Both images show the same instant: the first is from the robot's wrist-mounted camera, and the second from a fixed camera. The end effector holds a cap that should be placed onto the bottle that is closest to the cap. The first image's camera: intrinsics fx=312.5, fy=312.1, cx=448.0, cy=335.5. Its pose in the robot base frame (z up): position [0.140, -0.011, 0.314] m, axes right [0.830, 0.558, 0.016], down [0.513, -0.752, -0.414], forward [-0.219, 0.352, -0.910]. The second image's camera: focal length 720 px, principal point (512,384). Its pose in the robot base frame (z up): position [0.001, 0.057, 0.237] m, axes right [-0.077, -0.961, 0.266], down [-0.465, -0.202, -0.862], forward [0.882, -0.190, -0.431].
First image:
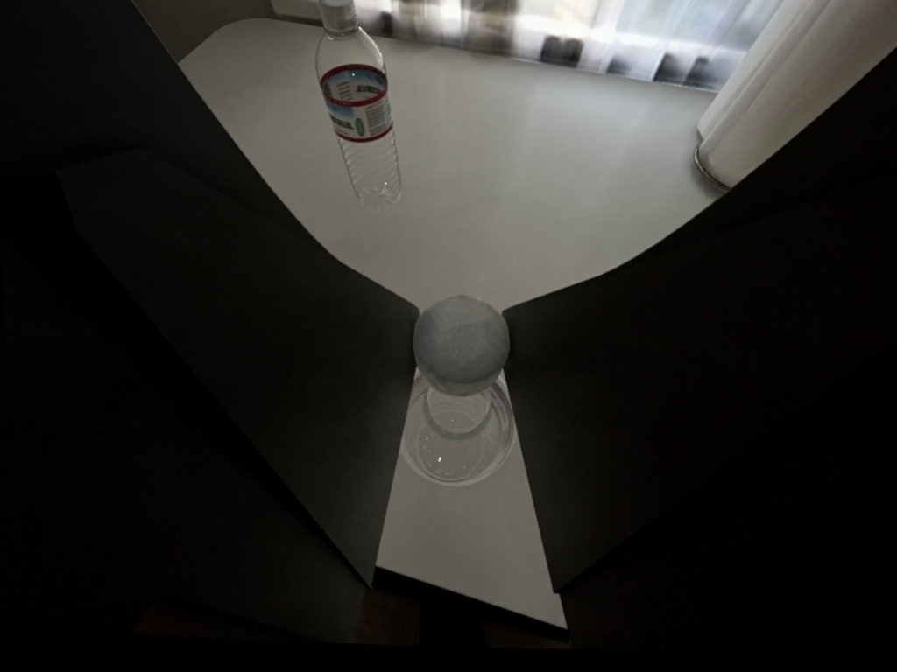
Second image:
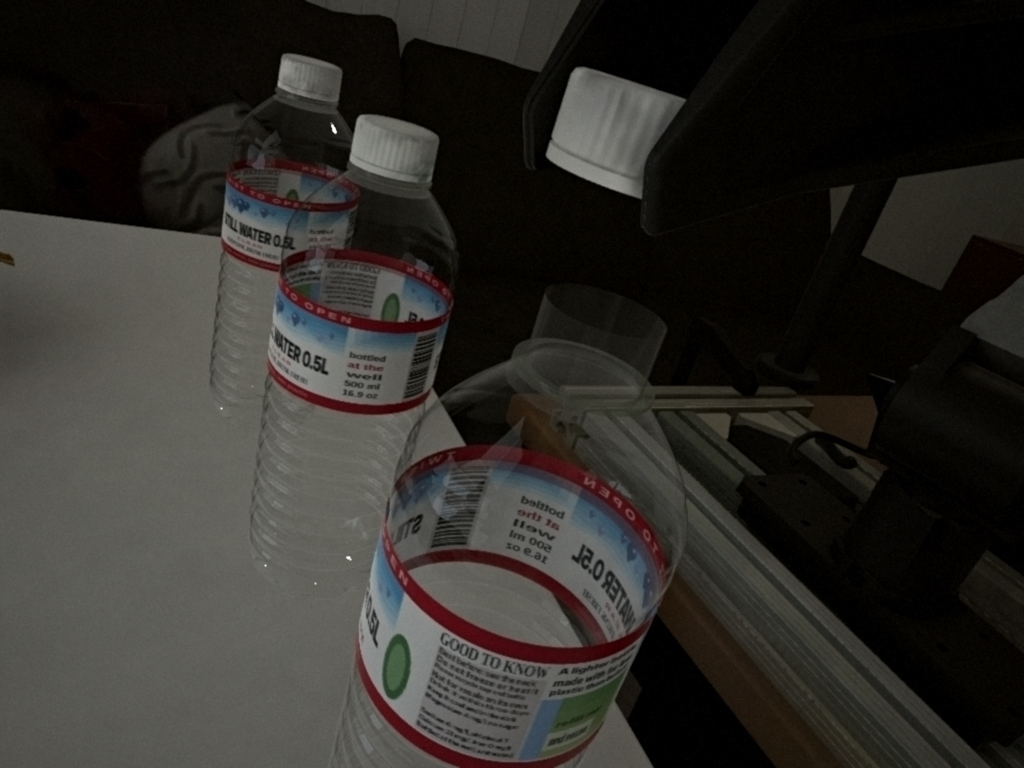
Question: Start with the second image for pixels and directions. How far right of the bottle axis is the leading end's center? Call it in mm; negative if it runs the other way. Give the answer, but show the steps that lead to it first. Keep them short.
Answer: Leading end at (626,180), bottle at (584,370)
Gap along the axis ≈ 38.3 mm
Pushed straight on, it lands at (559,376)
Its miss has a component of 21.8 px left
Scale that way ≈ 5.12 px/mm
Offset = 21.8 / 5.12 = 4.3 mm
Answer: -4.3
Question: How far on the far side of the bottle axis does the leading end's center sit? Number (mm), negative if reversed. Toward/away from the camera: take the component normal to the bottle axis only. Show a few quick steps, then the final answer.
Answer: The second image: leading end at (626,180), bottle at (584,370)
The first image: leading end at (459,353), bottle at (457,403)
Let g be the gap along the axis, d the offset away from the second image's camera, and s the offset to the right in the second image
s ≈ -4.3 mm
In the second image it looks 32.7 mm out along the axis: 0.92 g + 0.39 d + 0.01 s = 32.7
In the first image it looks -2.5 mm across the axis (right is positive): 0.78 d - 0.63 s = -2.5
Solving: g = 38.4 mm, d = -6.7 mm
Answer: -6.7
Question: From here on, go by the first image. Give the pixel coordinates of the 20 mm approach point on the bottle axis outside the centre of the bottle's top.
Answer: (460,392)
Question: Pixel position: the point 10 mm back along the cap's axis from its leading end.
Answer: (460,342)
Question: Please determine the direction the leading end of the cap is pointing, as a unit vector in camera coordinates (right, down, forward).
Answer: [-0.01, 0.40, 0.92]
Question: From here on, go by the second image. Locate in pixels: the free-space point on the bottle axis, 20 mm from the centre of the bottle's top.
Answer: (617,278)
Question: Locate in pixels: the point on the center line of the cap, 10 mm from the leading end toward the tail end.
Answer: (647,120)
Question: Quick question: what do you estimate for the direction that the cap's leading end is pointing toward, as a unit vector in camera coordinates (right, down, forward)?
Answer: [-0.28, 0.86, 0.43]
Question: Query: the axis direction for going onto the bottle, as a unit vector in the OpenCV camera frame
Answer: [-0.27, 0.86, 0.43]
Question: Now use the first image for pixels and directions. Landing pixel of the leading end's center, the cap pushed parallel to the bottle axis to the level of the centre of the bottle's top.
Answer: (455,385)
